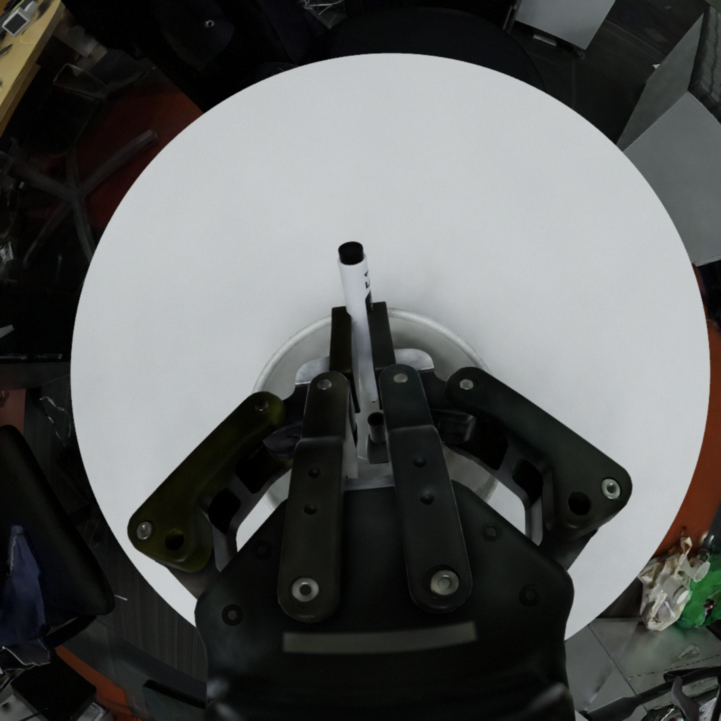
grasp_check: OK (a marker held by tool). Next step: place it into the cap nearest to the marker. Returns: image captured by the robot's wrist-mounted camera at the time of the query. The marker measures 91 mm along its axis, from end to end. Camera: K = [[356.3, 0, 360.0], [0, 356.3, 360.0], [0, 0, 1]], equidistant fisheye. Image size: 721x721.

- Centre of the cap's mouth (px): (376,419)
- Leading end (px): (373,402)
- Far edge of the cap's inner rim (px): (375,413)
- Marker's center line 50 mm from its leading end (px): (363,334)
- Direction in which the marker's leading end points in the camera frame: [0.11, 0.64, 0.76]
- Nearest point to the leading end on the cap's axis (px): (373,399)
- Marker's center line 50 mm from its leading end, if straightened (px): (362,329)
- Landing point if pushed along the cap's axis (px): (376,421)
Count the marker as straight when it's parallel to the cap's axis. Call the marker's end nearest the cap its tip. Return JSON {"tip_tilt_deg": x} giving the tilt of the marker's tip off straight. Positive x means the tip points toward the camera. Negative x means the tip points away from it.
{"tip_tilt_deg": -4}
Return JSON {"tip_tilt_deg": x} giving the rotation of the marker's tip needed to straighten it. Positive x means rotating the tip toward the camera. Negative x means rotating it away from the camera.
{"tip_tilt_deg": 4}
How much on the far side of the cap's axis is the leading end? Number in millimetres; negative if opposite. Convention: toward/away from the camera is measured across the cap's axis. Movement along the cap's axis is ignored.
-1.7
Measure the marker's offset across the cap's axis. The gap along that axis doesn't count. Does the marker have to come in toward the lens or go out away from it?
out
